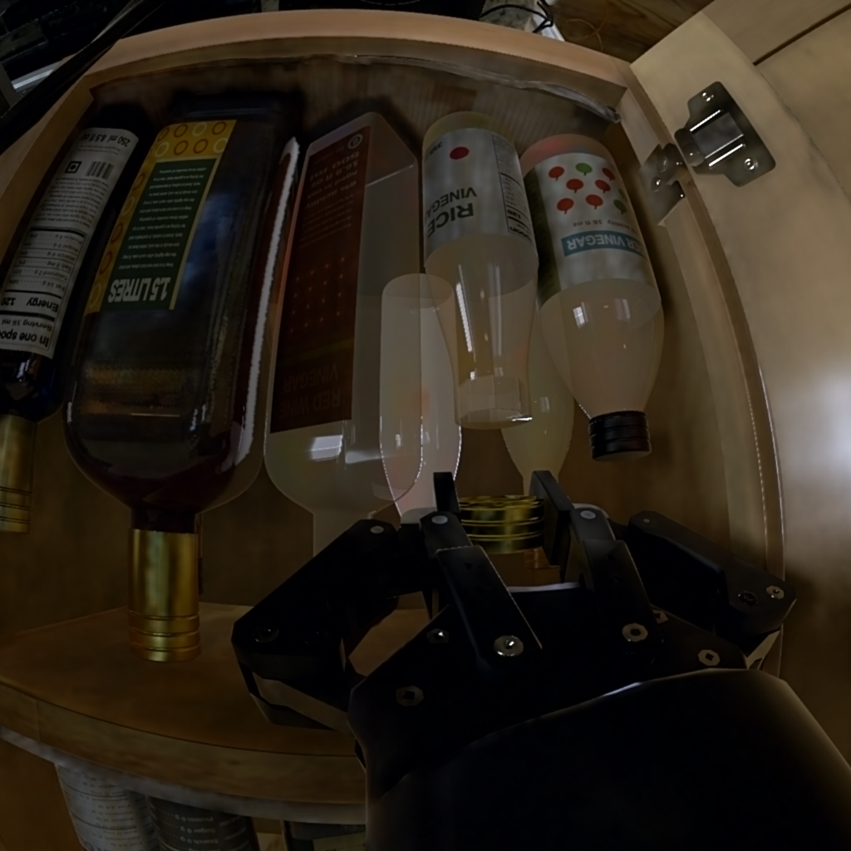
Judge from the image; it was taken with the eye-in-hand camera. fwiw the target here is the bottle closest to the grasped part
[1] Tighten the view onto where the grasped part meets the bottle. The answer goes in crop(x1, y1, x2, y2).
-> crop(370, 320, 640, 590)
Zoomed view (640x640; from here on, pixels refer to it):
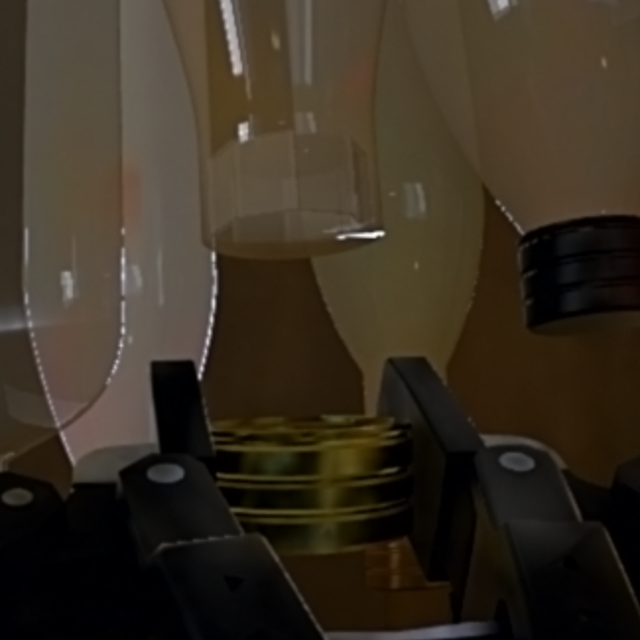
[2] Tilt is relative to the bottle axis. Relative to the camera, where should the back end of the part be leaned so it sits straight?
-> Toward the camera
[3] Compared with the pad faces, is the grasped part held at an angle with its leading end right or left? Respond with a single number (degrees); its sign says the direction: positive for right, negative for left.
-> -1
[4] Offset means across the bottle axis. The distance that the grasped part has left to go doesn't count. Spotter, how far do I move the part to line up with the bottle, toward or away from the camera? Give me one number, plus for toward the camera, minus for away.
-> -14.8 mm
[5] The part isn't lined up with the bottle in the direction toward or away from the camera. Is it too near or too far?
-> Too near
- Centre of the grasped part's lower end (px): (302,422)
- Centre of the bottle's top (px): (292,237)
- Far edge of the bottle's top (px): (294,258)
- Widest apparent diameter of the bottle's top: 183 px
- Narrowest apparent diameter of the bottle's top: 46 px
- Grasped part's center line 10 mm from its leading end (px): (303,486)
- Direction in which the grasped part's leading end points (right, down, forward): [-0.02, -0.99, 0.11]
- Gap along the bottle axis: 33.6 mm
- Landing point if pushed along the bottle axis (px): (292,214)
